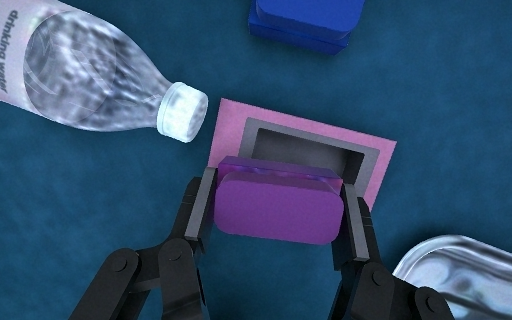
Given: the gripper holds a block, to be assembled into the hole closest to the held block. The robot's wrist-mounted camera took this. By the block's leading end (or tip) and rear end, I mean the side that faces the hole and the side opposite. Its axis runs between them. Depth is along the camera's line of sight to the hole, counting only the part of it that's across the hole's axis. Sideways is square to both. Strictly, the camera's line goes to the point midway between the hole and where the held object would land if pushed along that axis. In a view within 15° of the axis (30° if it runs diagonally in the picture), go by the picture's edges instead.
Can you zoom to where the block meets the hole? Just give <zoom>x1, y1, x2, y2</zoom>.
<zoom>110, 40, 390, 320</zoom>
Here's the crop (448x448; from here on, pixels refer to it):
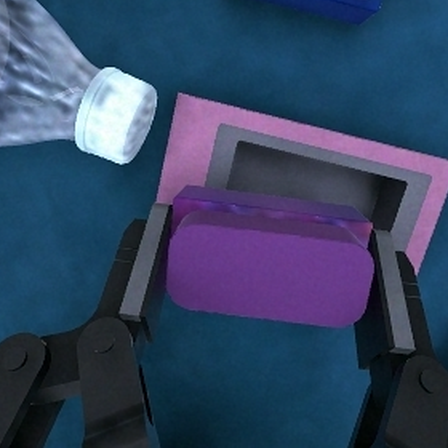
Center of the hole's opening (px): (310, 206)
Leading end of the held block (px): (263, 235)
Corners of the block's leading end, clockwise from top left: (185, 183), (354, 205), (338, 283), (177, 262)
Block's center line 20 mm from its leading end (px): (267, 255)
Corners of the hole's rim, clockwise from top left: (237, 139), (408, 181), (378, 267), (216, 229)
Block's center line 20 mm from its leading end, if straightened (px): (268, 255)
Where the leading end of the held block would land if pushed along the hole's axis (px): (261, 226)
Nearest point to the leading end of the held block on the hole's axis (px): (316, 213)
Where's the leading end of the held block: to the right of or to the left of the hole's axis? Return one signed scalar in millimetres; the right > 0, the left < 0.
-21
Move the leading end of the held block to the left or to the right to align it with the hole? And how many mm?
Right, 21 mm
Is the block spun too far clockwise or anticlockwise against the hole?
anticlockwise
